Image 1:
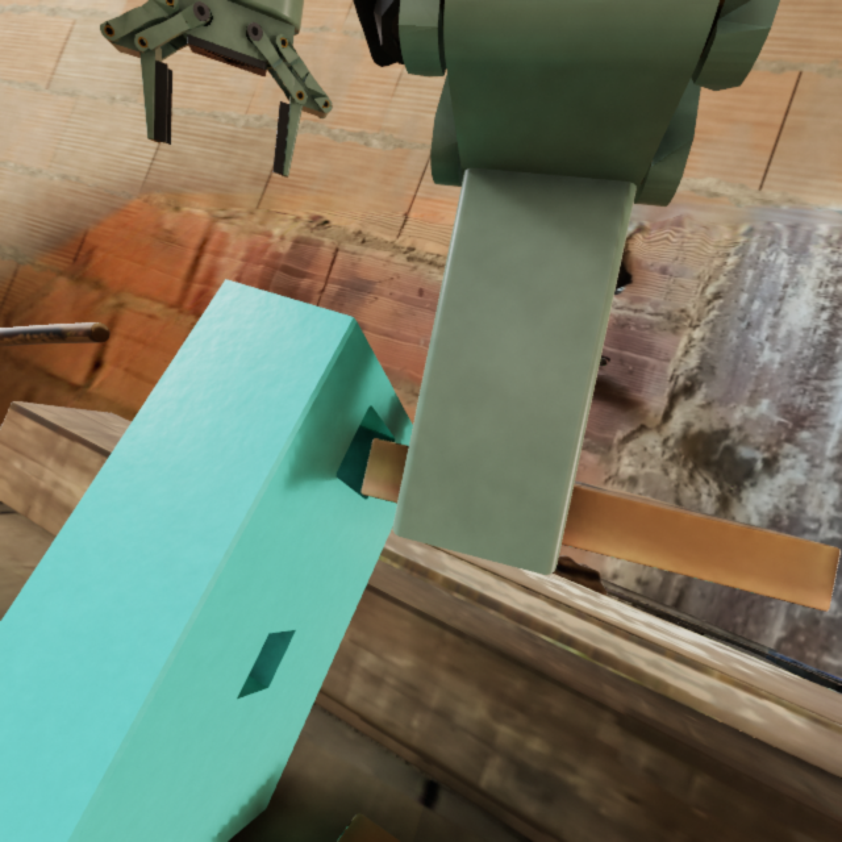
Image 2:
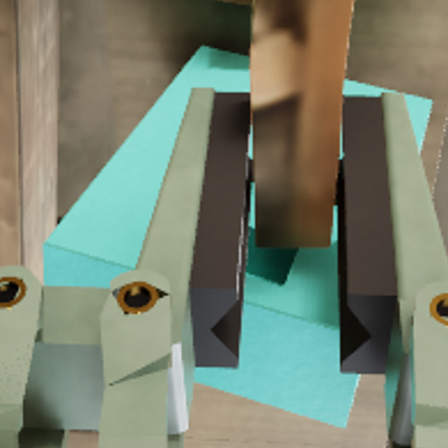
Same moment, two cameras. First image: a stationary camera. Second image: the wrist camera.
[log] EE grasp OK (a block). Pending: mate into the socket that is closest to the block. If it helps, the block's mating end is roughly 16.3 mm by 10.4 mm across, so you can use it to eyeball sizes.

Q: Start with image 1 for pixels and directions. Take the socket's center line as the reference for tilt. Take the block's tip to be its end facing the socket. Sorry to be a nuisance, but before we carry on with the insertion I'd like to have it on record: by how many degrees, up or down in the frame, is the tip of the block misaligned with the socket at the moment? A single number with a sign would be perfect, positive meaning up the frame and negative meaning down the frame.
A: -8°
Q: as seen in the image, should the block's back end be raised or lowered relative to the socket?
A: it should be lowered.
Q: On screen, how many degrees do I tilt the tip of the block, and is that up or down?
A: 8°, up
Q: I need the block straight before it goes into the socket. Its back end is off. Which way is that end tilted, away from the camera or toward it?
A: Away from the camera.
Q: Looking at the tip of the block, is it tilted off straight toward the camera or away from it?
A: Toward
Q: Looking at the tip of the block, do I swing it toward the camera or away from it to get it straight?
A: Away
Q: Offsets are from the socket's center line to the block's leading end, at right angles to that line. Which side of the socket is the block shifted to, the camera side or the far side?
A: The camera side, 10 mm.
